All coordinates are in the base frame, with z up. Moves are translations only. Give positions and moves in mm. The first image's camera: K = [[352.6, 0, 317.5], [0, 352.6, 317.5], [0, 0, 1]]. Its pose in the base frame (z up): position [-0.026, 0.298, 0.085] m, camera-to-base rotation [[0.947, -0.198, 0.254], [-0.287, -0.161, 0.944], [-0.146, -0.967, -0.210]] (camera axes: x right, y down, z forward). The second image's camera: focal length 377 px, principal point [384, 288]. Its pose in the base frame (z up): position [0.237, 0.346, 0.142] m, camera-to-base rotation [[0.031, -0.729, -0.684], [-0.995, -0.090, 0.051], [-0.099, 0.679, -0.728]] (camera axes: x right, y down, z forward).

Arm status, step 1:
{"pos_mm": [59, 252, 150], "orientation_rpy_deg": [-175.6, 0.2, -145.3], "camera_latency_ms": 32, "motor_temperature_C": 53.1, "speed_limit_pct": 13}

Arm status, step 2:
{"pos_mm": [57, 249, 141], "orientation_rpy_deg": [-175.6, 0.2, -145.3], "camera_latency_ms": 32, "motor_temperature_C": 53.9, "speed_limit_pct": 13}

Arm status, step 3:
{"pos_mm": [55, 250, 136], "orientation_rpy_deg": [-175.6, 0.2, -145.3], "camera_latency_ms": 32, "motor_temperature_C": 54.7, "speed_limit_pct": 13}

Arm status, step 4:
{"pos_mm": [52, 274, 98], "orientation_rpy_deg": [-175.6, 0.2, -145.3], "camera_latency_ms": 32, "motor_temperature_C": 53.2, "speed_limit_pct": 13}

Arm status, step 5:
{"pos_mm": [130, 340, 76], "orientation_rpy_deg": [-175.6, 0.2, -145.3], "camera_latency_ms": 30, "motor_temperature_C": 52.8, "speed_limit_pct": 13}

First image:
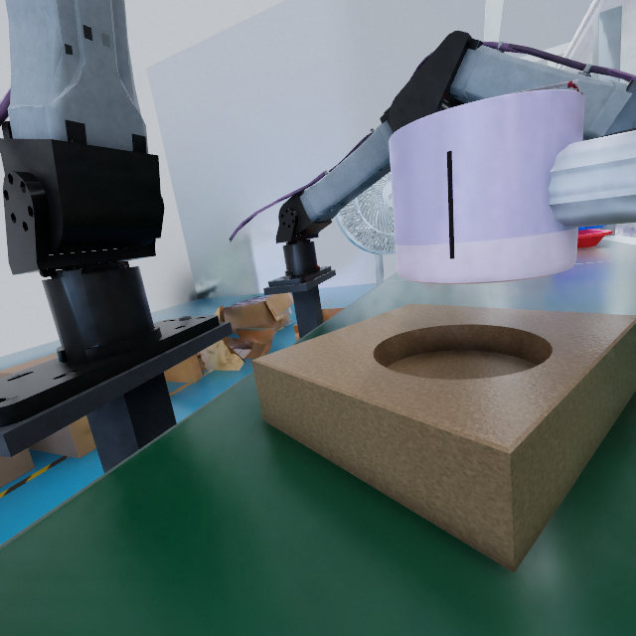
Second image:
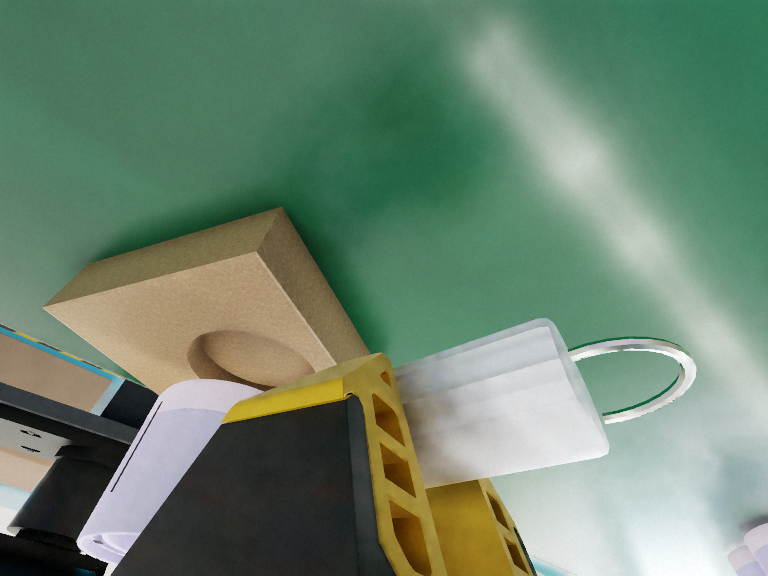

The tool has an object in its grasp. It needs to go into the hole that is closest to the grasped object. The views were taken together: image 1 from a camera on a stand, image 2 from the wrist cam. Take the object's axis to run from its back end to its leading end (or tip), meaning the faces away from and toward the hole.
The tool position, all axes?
[130, 340, 76]
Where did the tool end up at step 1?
[59, 252, 150]
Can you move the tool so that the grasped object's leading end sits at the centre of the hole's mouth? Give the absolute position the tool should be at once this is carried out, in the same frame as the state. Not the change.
[120, 344, 45]
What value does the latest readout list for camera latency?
30 ms
